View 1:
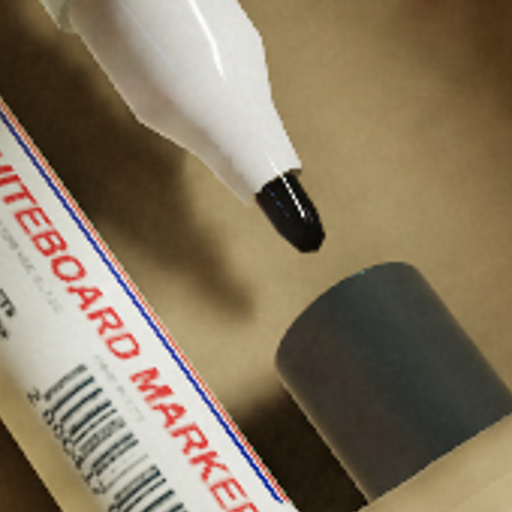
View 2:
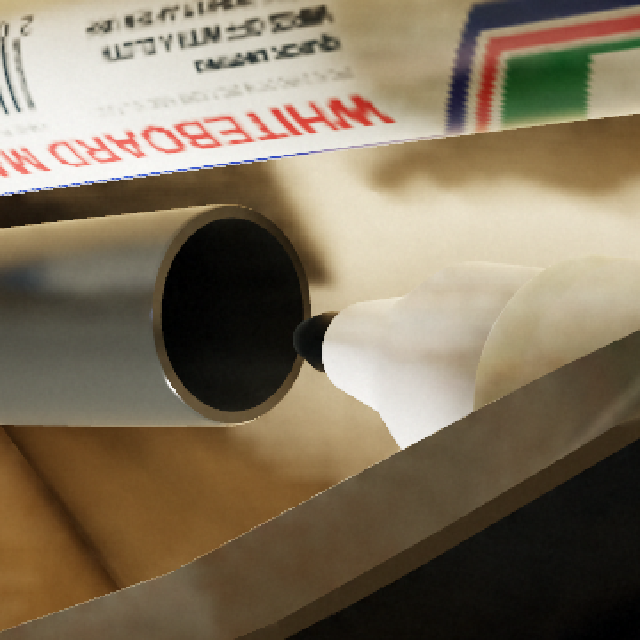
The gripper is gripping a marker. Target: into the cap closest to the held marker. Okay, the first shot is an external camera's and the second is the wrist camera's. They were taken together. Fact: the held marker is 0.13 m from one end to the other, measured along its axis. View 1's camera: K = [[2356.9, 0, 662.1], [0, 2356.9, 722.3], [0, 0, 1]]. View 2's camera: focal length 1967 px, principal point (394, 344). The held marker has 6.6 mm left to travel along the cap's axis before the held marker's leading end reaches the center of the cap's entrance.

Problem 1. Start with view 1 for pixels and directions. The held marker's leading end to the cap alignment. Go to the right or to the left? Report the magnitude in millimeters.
2 mm left
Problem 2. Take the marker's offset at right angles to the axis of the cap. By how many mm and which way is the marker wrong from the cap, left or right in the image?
2 mm right
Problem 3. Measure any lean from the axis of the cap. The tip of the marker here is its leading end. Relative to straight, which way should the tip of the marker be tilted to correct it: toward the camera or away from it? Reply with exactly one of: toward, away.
toward
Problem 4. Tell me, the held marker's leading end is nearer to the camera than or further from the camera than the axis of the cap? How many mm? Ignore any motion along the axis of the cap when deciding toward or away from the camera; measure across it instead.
1 mm nearer
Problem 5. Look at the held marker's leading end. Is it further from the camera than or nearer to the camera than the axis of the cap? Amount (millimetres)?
1 mm nearer
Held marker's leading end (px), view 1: (318, 251)
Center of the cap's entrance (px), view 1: (347, 323)
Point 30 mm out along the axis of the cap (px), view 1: (157, 68)
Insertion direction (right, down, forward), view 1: [0.58, 0.78, -0.21]
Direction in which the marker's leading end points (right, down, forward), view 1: [0.57, 0.82, 0.04]
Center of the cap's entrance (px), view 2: (234, 313)
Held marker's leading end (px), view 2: (304, 337)
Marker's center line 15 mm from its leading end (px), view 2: (441, 363)
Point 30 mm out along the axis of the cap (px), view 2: (593, 293)
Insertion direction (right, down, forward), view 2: [-0.75, 0.03, 0.66]
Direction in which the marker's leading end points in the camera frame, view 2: [-0.59, -0.11, 0.80]
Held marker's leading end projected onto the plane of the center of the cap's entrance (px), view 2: (234, 340)
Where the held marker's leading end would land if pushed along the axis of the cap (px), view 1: (361, 309)
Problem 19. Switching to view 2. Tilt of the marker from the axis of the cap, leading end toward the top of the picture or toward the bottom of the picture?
Up
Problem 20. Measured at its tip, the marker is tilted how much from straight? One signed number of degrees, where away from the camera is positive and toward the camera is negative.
+13.0°
